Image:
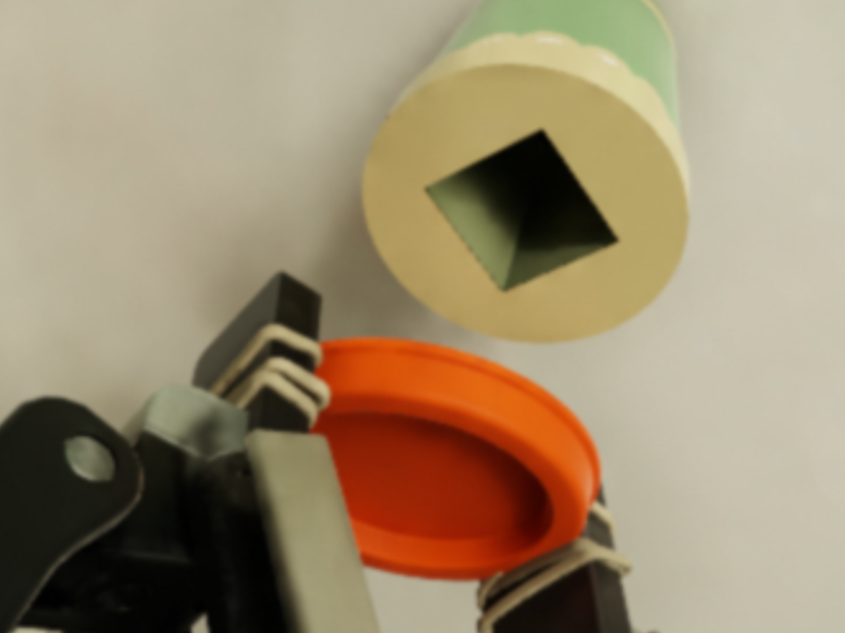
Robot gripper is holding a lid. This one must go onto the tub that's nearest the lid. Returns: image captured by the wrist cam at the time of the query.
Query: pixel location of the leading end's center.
x=417, y=451

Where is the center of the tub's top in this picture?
x=521, y=214

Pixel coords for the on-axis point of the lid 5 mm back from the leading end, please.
x=410, y=481

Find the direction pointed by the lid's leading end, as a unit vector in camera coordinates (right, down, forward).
[0.17, -0.76, 0.63]

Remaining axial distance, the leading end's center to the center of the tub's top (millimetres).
22.4 mm

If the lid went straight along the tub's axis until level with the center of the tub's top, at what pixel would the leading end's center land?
x=450, y=352

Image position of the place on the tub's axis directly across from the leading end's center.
x=492, y=310

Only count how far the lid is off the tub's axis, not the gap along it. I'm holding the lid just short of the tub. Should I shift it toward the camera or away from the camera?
I should shift it toward the camera.

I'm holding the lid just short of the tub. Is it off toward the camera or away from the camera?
It's off away from the camera.

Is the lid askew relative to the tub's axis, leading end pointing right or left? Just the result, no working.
Left

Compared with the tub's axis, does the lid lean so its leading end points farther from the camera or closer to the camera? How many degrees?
Closer, 12°

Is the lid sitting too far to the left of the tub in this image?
Yes

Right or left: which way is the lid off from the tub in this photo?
It's off to the left.
